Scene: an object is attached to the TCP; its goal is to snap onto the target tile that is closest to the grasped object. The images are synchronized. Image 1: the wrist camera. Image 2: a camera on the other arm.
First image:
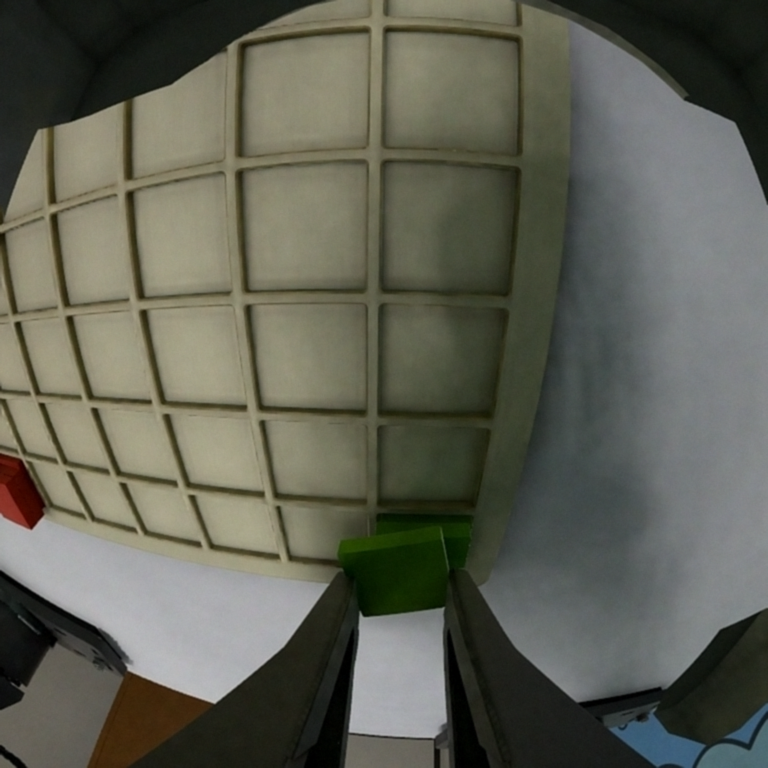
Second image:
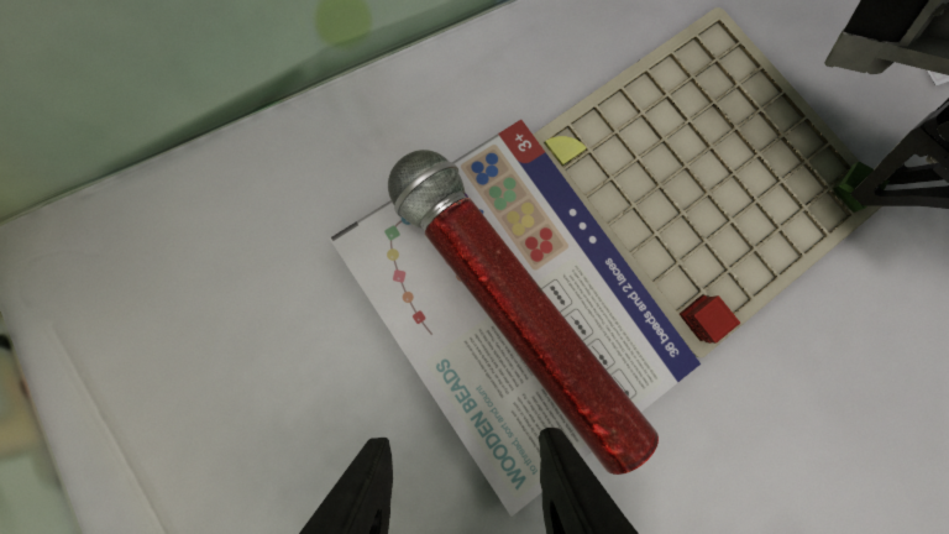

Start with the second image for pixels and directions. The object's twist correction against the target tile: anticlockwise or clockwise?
The twist correction is clockwise.

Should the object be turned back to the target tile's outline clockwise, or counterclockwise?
clockwise

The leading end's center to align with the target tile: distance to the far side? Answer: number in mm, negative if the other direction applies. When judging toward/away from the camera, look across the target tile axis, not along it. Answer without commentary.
7.4

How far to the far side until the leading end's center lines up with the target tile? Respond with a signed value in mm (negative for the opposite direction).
7.4

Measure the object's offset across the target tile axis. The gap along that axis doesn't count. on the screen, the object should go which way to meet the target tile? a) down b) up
a

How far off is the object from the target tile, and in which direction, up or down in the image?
3.5 mm up

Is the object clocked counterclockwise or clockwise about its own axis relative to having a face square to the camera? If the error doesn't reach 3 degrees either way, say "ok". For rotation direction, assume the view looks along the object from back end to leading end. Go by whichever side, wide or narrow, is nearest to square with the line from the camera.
Counterclockwise

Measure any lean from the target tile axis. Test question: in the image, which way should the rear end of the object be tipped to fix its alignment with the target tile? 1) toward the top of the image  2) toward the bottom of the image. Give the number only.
2

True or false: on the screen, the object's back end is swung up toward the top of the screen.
True

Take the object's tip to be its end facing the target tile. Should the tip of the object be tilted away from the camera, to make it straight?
No

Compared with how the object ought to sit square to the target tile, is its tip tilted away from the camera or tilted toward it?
Away from the camera

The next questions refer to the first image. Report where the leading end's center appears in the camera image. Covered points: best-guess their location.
(399, 568)

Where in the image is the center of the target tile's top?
(420, 566)

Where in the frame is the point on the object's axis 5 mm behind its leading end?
(399, 582)

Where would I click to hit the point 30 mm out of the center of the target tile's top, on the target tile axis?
(421, 663)

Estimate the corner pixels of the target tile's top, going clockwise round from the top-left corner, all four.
(374, 535), (472, 537), (459, 590), (375, 589)

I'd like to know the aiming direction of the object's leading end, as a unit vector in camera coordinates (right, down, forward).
[0.04, -0.30, 0.95]

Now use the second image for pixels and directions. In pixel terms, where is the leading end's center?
(861, 184)

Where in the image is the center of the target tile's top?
(863, 188)

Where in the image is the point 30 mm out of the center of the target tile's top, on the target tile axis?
(909, 173)

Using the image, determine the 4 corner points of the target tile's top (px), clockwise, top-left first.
(842, 184), (863, 167), (885, 191), (864, 209)

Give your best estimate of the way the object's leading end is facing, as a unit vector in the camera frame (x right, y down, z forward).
[0.04, 0.27, 0.96]

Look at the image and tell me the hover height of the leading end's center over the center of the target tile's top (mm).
5.3 mm

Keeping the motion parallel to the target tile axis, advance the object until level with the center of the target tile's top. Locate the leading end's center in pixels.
(853, 186)

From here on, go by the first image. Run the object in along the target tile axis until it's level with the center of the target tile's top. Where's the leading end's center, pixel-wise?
(399, 553)

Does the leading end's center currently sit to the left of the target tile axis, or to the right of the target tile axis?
Left

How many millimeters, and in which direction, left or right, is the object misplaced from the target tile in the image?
5.6 mm, left
